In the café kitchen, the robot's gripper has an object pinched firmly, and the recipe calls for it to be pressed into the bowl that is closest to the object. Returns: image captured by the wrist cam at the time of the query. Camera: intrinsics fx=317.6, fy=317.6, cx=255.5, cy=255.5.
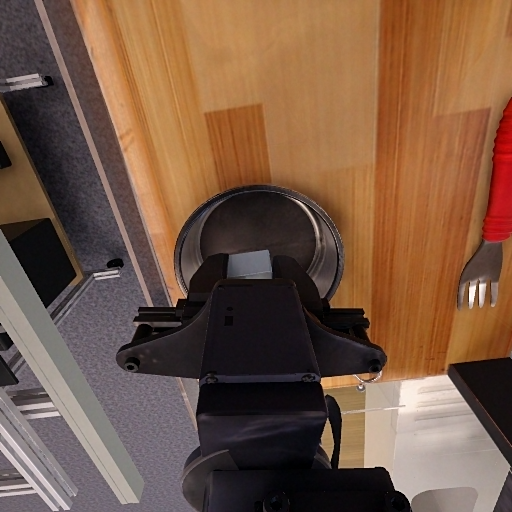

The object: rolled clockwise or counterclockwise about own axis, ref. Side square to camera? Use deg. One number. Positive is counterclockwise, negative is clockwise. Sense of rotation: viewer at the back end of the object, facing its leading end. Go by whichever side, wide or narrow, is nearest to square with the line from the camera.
9
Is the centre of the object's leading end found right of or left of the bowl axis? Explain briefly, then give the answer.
Leading end at (250, 271), bowl at (259, 269)
Gap along the axis ≈ 1.2 mm
Pushed straight in, it lands at (250, 269)
Its miss has a component of 8.6 px left
Scale that way ≈ 1.79 px/mm
Offset = 8.6 / 1.79 = 4.8 mm
Final answer: Left
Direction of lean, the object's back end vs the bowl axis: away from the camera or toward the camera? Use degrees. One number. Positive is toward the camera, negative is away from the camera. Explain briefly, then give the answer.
If it were straight, the object would be seen about 30° from end-on
It's seen about 32° from end-on
Its back end leans 32 - 30 = 2° away from the camera, so its leading end points toward the camera
Final answer: -2
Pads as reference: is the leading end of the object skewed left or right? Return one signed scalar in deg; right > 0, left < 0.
0
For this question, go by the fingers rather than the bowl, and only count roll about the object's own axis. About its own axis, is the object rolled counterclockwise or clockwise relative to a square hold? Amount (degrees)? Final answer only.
Counterclockwise, 11°
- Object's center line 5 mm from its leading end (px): (250, 275)
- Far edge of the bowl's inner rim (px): (260, 330)
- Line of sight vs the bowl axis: 30°
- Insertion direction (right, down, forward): [-0.02, -0.46, 0.89]
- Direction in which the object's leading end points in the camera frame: [-0.03, -0.48, 0.88]
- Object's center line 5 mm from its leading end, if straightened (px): (250, 275)
